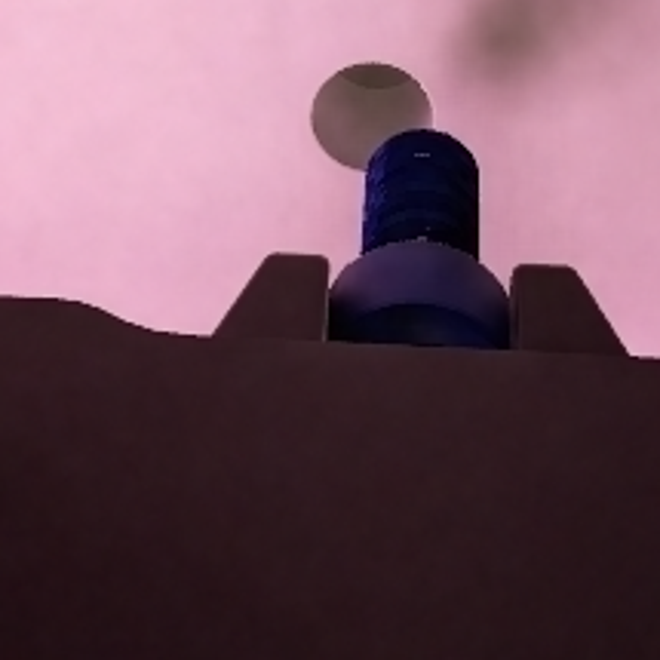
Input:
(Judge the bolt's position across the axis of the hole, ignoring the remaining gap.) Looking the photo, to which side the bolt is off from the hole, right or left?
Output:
Right
